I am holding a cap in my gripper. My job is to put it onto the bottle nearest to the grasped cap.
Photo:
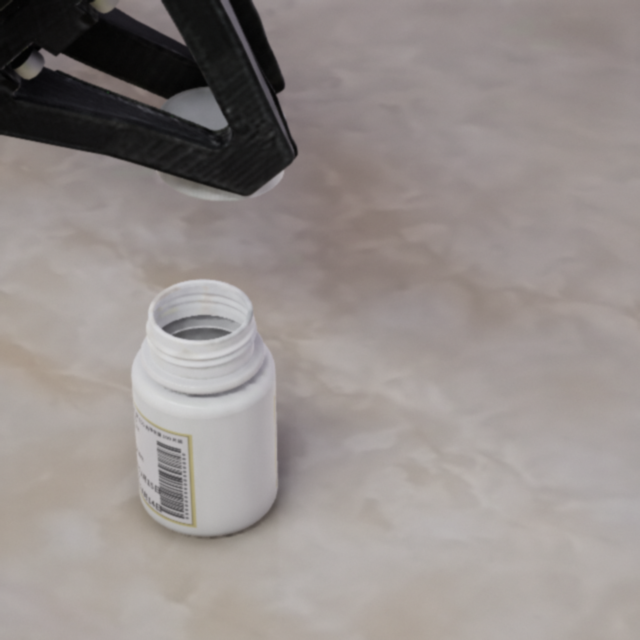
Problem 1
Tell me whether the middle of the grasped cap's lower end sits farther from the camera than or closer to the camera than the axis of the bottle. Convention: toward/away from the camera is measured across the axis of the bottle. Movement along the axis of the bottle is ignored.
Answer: farther
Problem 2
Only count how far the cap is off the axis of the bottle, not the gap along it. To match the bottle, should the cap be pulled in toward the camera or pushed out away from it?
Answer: Pulled in
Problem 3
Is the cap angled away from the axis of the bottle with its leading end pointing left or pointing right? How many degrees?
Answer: left, 4°
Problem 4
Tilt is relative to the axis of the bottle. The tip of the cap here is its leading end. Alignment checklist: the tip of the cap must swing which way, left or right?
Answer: right
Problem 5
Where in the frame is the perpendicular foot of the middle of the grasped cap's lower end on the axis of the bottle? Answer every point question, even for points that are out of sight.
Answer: [194, 172]
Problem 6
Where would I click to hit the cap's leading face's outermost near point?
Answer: [221, 202]
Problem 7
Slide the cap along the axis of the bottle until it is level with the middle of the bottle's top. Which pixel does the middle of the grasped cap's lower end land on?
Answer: [225, 304]
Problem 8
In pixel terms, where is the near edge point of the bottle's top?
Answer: [201, 343]
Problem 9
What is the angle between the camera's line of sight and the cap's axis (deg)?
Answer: 58°
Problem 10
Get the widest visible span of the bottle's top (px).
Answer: 104 px
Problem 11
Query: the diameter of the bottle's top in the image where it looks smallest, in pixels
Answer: 64 px
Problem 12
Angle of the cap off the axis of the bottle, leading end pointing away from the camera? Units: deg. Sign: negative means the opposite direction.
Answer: -2
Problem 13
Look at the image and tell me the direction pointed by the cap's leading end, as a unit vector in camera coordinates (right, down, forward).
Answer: [-0.07, 0.81, 0.58]
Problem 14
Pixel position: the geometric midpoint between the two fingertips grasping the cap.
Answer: [263, 133]
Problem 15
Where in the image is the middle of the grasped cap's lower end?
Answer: [219, 166]
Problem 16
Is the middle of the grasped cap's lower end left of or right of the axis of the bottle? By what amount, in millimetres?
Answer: right, 5.7 mm
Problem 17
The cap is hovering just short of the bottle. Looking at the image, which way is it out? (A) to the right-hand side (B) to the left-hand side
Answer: A
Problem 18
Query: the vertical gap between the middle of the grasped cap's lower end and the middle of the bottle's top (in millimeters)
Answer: 38.7 mm
